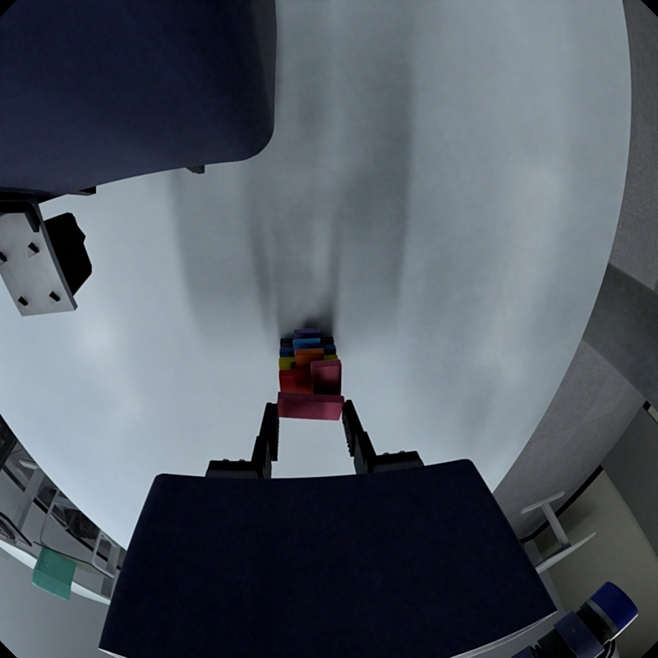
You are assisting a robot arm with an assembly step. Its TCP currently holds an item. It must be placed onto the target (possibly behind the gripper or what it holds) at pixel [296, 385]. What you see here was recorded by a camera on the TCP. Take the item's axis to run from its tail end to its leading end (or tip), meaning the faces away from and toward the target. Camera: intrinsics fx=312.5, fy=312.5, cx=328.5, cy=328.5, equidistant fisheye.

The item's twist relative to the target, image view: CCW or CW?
CW

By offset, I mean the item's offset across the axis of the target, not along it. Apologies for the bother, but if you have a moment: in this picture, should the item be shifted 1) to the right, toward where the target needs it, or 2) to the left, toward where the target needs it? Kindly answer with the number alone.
2

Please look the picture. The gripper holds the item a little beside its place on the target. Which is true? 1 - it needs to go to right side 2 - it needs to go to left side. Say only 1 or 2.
2

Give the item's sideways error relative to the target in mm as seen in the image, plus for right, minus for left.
+8.3 mm

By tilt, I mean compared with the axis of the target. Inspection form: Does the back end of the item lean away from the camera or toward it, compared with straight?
The back end leans 6° away from the camera.

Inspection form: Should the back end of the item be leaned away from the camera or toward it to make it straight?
The back end should be leaned 6° toward the camera.

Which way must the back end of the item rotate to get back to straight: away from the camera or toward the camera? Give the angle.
Toward the camera, 6°

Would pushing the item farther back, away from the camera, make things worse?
Yes
